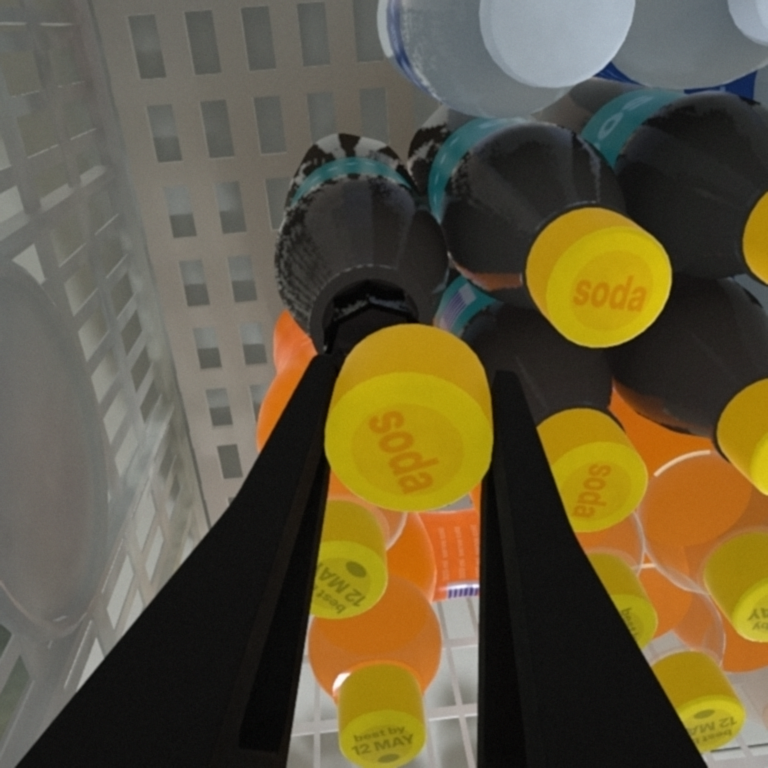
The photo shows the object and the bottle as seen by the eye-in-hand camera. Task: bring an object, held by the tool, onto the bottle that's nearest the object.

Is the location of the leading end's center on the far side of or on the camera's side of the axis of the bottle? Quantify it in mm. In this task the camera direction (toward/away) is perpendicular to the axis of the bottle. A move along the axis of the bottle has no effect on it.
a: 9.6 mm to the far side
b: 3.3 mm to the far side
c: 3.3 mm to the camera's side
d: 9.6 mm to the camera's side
c

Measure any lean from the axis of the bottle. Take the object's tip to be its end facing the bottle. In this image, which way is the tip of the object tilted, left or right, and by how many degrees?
Right, 9 degrees

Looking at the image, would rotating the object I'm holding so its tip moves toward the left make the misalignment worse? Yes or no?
No

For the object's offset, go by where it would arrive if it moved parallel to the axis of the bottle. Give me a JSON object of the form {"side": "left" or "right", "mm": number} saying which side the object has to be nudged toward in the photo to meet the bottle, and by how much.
{"side": "left", "mm": 5.7}

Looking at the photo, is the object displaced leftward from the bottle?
No

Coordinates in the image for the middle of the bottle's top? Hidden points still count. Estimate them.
[375, 351]

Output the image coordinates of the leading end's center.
[412, 392]

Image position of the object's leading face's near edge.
[399, 324]

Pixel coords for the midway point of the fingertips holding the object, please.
[413, 378]

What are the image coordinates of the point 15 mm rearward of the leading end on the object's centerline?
[408, 437]

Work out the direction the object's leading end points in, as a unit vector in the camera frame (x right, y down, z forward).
[0.08, -0.49, 0.87]

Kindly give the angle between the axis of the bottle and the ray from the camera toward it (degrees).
24°

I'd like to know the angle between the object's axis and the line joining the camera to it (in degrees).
30°

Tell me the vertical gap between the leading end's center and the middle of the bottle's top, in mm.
28.3 mm

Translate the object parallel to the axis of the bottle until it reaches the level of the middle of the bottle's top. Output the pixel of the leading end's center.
[398, 333]

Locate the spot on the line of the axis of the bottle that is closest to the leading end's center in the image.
[385, 413]

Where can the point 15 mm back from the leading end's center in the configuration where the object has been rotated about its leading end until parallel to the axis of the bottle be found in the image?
[422, 433]

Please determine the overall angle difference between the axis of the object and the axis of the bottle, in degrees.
9°
